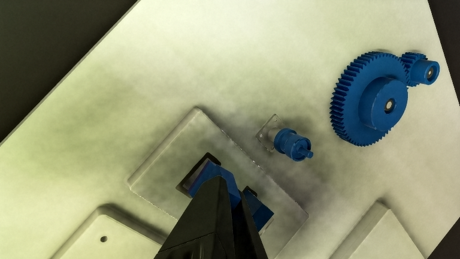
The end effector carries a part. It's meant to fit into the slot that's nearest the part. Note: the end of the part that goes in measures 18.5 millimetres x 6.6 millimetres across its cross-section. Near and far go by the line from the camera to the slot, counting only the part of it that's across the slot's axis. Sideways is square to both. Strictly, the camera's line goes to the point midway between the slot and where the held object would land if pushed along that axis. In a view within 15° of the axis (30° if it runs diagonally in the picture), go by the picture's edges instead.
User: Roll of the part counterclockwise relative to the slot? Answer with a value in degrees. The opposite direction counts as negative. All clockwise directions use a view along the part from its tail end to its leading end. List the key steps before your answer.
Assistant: Across its leading end, its midline runs from (192, 193) to (213, 162)
Matched to the slot, that would run from (190, 192) to (215, 163)
So it's rolled about 9° counterclockwise
So: +9

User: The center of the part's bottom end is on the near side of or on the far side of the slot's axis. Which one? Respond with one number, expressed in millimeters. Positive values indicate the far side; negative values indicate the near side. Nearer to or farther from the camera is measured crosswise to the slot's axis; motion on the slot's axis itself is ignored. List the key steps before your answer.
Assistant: Leading end at (202, 178), slot at (199, 175)
Gap along the axis ≈ 7.2 mm
Pushed straight in, it lands at (197, 171)
Its miss has a component of 4.1 px to the near side
Scale that way ≈ 1.6 px/mm
Offset = 4.1 / 1.6 = 2.6 mm
So: -2.6

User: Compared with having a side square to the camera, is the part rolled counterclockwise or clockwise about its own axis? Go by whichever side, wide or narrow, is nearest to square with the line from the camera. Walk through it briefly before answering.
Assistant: Across its leading end, its midline runs from (192, 193) to (213, 162)
Square to the camera, that would run from (188, 191) to (216, 165)
So it's rolled about 15° counterclockwise
So: Counterclockwise
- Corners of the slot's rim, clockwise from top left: (207, 157), (216, 165), (191, 193), (181, 186)
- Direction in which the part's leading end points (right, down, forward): [-0.48, -0.32, 0.82]
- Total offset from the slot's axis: 2.6 mm
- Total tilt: 1°
